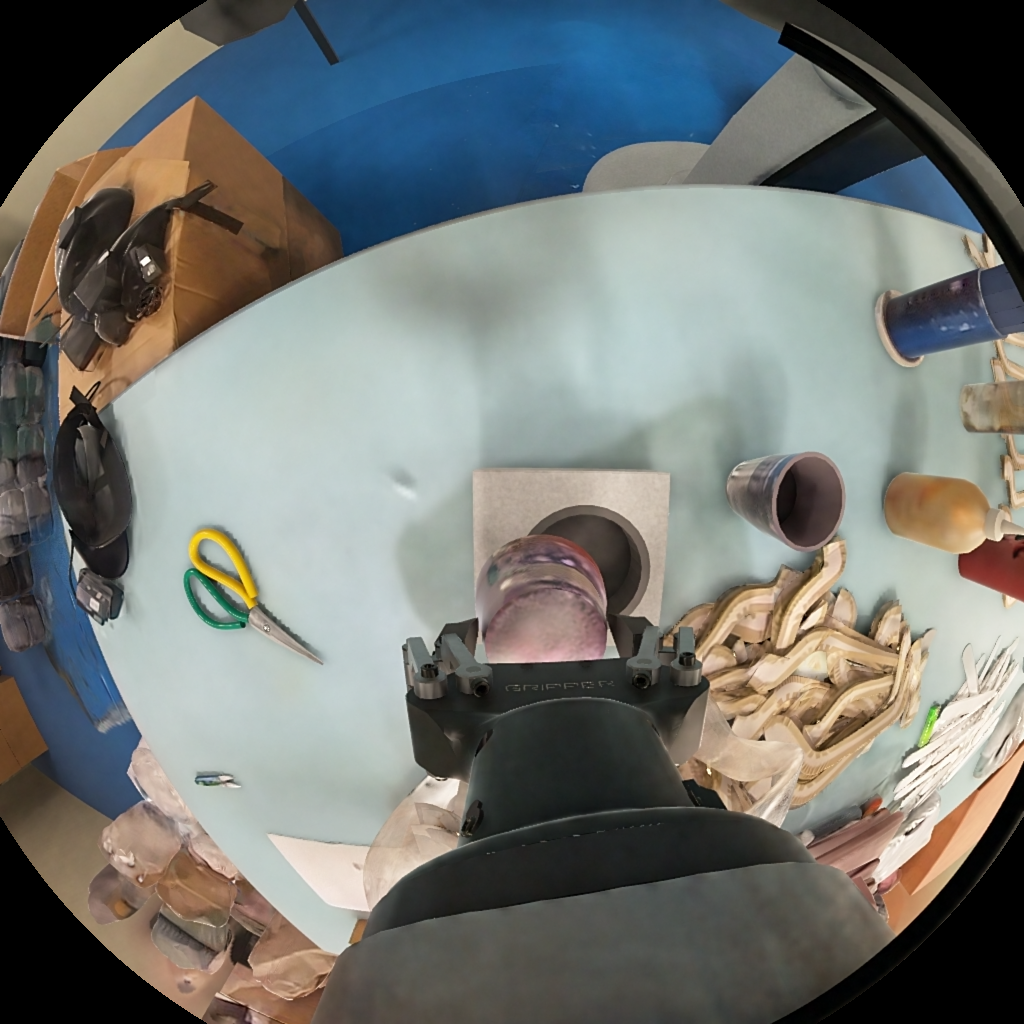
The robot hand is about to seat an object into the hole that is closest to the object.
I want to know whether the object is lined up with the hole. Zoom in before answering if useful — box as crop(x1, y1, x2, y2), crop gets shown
crop(400, 430, 730, 760)
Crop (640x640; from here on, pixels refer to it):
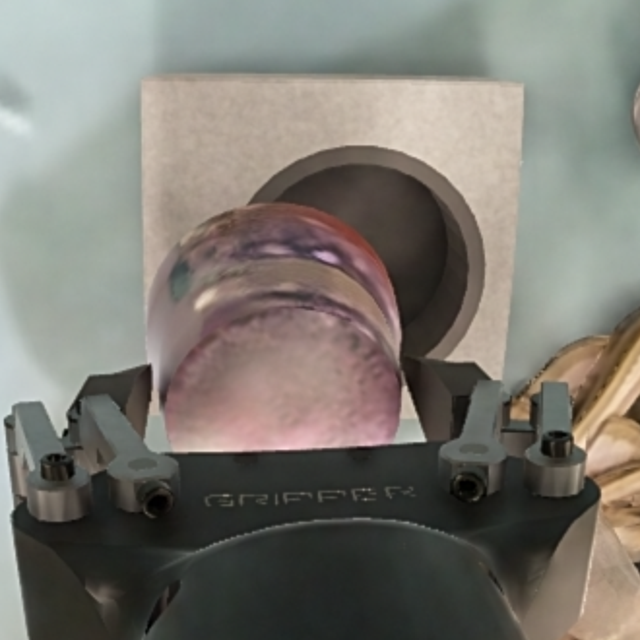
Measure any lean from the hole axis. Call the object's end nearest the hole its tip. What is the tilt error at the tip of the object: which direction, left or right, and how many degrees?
Left, 2.5°
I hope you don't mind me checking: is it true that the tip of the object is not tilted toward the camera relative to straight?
No
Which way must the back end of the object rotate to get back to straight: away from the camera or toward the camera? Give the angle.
Toward the camera, 3.8°
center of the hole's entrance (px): (356, 277)
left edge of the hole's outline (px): (243, 298)
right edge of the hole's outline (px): (468, 255)
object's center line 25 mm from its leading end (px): (275, 357)
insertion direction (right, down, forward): [0.06, -0.14, 0.99]
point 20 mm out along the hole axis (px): (362, 294)
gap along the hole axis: 35 mm
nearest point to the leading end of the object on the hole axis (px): (368, 308)
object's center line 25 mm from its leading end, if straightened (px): (271, 353)
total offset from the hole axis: 32 mm
